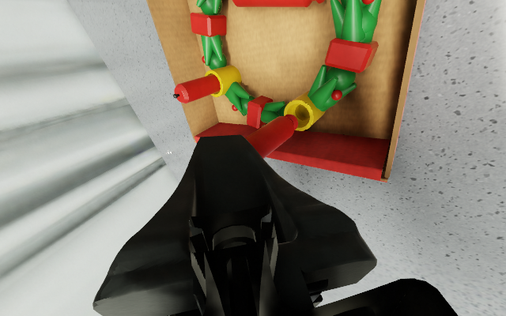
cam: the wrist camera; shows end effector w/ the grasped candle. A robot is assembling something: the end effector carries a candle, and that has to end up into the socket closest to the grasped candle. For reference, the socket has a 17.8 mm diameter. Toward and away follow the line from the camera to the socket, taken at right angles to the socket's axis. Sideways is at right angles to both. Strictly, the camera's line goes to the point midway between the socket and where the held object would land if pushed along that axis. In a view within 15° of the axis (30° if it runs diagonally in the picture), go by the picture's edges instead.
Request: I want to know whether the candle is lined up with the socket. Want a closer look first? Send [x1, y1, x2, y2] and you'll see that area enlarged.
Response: [250, 70, 350, 170]
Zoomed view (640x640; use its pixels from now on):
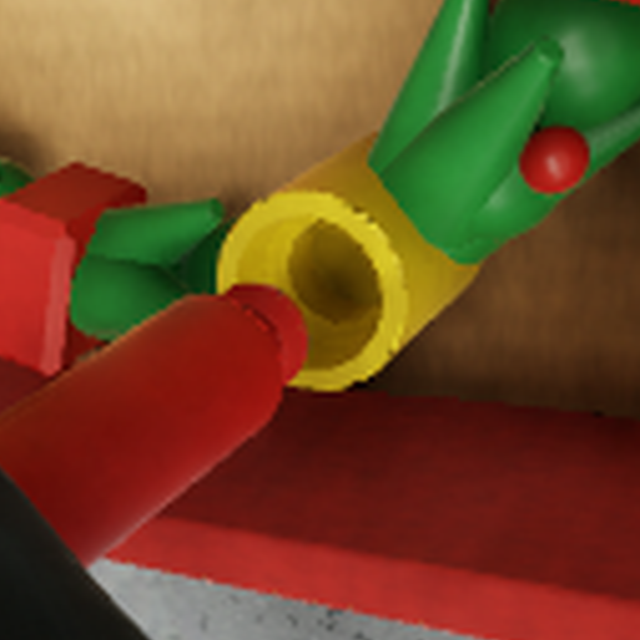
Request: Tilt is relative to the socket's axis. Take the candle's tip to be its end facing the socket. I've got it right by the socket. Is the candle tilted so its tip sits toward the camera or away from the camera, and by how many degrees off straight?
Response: Tip toward the camera, 3.1°
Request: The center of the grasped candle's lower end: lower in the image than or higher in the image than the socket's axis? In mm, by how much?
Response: Lower, 0.3 mm
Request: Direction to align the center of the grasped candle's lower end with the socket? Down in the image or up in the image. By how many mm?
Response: Up, 0.3 mm
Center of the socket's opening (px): (306, 294)
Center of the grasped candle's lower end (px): (265, 330)
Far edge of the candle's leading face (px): (230, 357)
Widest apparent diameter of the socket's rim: 159 px
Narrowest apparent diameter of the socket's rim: 140 px
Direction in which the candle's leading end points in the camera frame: [0.63, -0.48, 0.61]
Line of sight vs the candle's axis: 37.6°
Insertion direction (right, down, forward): [0.59, -0.48, 0.65]
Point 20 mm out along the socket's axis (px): (223, 359)
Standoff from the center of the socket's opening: 11.5 mm
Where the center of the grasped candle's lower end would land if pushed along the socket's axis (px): (310, 295)
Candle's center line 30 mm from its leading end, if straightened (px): (119, 444)
